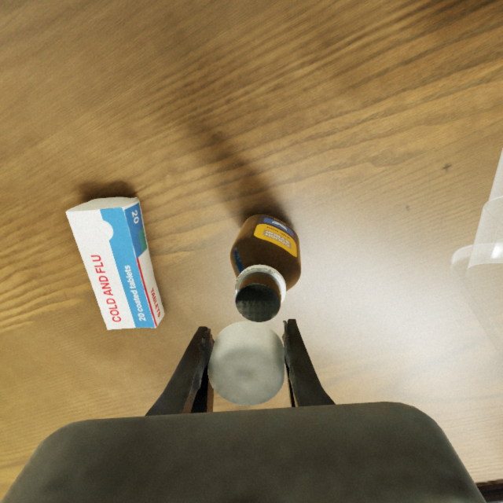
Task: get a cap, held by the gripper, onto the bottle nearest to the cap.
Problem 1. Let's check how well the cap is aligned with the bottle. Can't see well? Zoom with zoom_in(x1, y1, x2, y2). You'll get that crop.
zoom_in(180, 260, 350, 430)
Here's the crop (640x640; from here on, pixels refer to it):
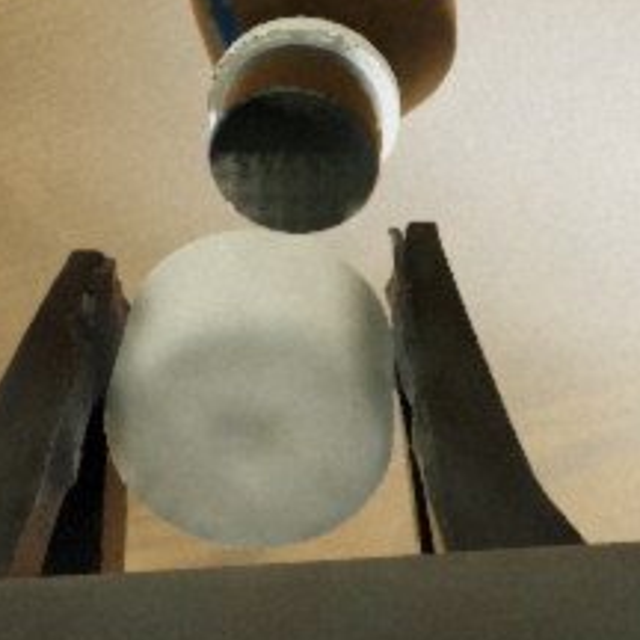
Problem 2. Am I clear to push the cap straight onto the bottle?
Not yet. Tilt the cap's tail end 2° left and 5° farther from the camera, pivoting on its leading end. Then push it straight on.
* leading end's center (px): x=258, y=345
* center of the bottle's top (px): x=292, y=164
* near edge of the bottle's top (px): x=307, y=88
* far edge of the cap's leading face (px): x=238, y=452
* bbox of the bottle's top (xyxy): [206, 87, 380, 237]
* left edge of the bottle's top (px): x=206, y=147
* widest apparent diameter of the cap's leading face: 266 px
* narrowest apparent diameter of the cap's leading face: 224 px
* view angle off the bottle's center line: 33°
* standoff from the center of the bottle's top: 38 mm
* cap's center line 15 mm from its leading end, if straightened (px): x=239, y=446
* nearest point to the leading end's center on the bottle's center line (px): x=257, y=343
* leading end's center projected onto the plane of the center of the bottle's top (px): x=293, y=166
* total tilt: 6°
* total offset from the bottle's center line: 0 mm
